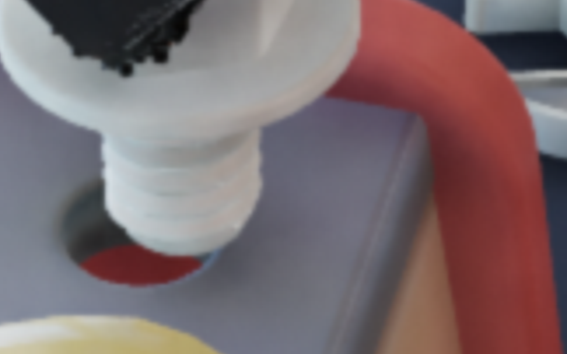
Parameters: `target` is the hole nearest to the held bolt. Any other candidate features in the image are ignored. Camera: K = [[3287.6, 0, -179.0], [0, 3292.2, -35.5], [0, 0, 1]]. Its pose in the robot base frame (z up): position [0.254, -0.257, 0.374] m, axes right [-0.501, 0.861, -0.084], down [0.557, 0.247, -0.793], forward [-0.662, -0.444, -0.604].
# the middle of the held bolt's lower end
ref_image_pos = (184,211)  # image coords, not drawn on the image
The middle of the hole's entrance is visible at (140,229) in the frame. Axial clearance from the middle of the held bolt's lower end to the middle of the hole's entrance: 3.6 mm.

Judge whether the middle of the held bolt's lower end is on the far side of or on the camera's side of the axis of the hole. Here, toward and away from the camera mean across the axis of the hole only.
Camera's side
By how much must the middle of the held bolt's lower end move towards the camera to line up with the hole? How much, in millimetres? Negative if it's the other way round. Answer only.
-1.5
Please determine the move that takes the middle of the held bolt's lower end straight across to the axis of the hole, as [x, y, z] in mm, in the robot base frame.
[0.6, -4.6, 0.0]
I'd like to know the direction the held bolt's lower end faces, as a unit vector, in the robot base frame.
[0.01, 0.02, -1.00]
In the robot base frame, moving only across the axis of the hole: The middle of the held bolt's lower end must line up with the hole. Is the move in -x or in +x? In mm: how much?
0.6 mm +x
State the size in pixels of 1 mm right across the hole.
10.1
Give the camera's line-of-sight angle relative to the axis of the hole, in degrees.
47.9
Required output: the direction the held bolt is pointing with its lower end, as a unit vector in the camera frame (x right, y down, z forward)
[0.09, 0.80, 0.59]
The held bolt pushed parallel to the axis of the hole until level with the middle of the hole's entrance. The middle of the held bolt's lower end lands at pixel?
(185,238)
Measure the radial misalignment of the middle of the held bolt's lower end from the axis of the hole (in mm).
4.6
